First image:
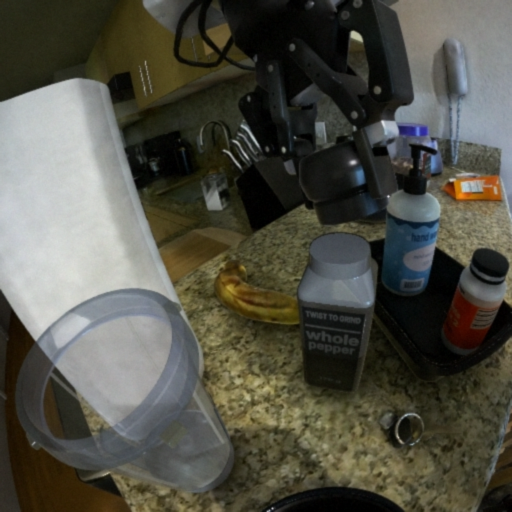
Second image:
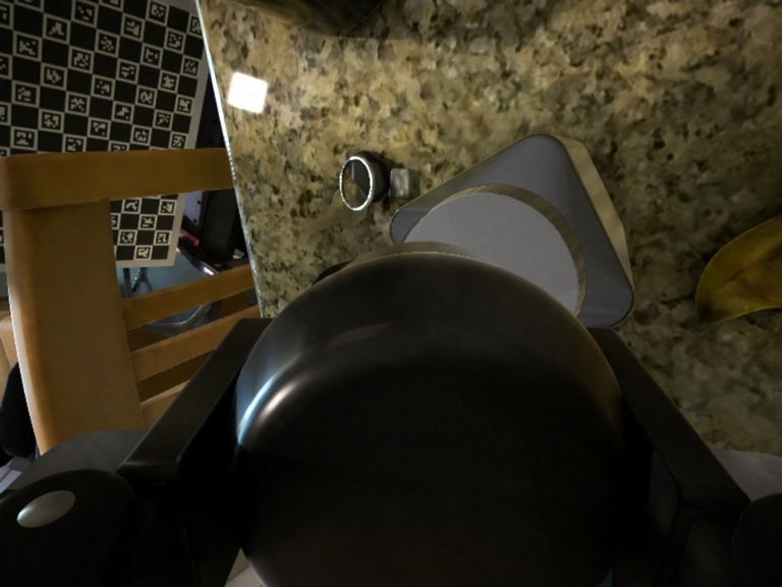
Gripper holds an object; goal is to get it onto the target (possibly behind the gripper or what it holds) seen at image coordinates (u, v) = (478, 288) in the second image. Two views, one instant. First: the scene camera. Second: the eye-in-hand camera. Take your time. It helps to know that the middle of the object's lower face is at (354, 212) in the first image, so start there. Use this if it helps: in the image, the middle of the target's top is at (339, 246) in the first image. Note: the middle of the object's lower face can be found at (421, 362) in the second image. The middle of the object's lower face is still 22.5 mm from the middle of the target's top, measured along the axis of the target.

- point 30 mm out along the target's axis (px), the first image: (338, 204)
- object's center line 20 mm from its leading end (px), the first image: (344, 182)
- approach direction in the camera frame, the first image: [0.17, 0.84, 0.51]
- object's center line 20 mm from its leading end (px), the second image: (422, 416)
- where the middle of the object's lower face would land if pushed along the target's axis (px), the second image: (455, 324)
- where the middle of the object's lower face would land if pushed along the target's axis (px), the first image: (354, 243)
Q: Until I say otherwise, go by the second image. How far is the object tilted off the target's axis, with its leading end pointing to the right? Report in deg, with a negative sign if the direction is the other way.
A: -20.3
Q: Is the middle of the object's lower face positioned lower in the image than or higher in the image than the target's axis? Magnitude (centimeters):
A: 0.9 cm lower
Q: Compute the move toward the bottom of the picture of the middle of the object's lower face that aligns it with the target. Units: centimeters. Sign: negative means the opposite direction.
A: -0.9
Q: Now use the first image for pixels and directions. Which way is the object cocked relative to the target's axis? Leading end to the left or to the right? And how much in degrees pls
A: 16.6° right
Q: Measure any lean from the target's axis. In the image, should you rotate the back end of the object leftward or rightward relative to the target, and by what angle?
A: Rightward, 16.6°
